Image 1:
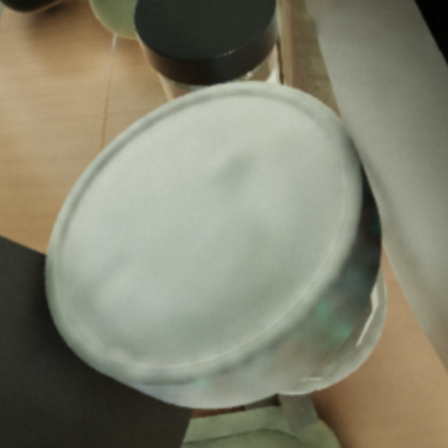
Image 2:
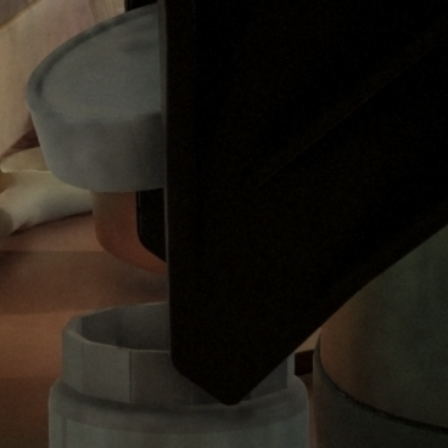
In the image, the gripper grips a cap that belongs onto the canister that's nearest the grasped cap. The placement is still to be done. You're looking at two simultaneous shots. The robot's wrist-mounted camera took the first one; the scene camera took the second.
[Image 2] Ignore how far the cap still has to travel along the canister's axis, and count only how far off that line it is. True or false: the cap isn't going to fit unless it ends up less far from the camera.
False
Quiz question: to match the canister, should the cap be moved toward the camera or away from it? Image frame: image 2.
Away from it
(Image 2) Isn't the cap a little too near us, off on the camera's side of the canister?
Yes
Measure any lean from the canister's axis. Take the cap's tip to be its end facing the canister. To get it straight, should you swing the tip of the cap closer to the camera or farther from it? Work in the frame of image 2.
closer
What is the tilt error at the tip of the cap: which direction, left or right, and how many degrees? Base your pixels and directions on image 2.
Right, 15°
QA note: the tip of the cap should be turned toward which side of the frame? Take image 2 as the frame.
Left
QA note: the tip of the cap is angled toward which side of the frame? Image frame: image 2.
Right
